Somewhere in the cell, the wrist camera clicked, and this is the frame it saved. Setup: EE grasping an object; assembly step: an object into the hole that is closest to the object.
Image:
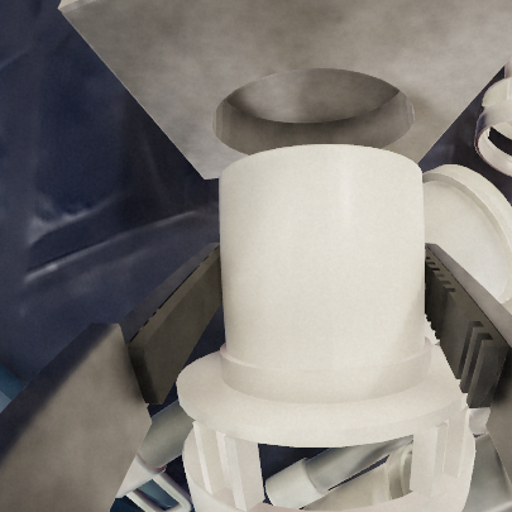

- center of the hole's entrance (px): [313, 125]
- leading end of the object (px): [320, 175]
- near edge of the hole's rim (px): [310, 68]
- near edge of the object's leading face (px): [319, 143]
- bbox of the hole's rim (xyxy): [211, 68, 414, 161]
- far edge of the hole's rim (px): [315, 161]
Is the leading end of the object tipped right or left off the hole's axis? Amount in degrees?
right, 1°
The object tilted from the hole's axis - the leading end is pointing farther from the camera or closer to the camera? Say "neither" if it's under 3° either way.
closer
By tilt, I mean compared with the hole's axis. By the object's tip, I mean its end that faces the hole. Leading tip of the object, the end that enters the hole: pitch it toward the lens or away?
Away
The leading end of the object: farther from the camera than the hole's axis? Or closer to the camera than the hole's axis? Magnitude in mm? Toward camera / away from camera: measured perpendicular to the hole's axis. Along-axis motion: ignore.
closer, 5.7 mm
